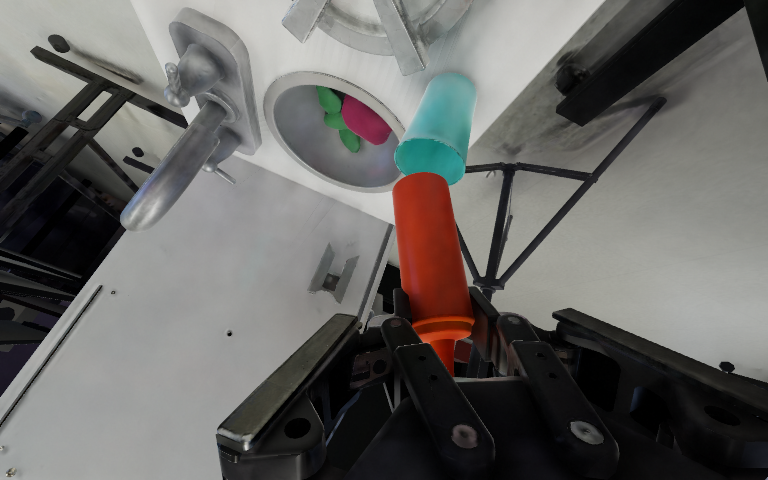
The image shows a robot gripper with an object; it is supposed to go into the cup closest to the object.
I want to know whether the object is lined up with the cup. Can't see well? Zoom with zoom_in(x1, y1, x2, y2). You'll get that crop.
zoom_in(240, 0, 630, 390)
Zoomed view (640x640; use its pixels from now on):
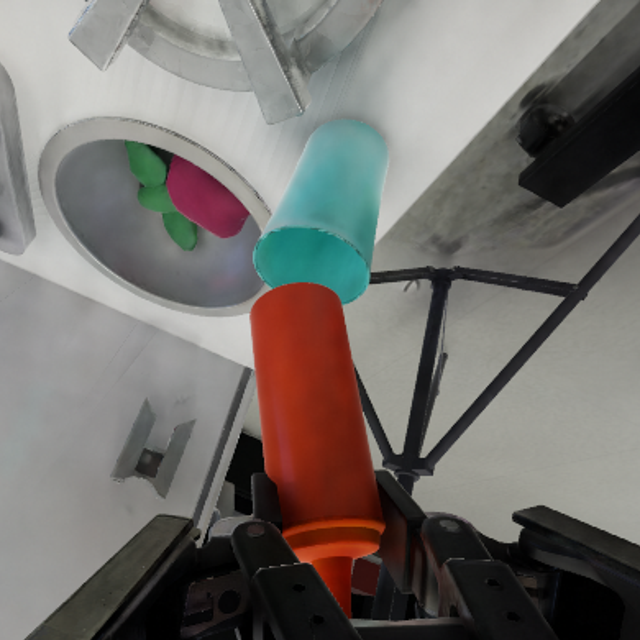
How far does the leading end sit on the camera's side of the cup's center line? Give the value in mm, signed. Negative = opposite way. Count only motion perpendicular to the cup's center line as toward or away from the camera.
1
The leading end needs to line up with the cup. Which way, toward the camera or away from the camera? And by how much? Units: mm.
away, 1 mm
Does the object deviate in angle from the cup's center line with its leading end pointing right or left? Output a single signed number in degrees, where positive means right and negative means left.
-21
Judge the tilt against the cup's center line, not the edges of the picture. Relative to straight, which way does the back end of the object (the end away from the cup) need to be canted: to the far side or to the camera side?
Far side
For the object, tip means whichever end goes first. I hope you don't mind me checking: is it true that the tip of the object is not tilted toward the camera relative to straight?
Yes
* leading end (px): (295, 311)
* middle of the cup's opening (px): (309, 270)
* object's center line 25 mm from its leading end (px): (302, 365)
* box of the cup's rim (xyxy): [255, 228, 366, 305]
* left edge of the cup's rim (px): (255, 253)
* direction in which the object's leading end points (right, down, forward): [-0.06, -0.87, 0.48]
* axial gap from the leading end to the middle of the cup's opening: 21 mm
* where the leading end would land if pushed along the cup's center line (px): (308, 269)
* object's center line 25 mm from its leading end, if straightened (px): (277, 365)
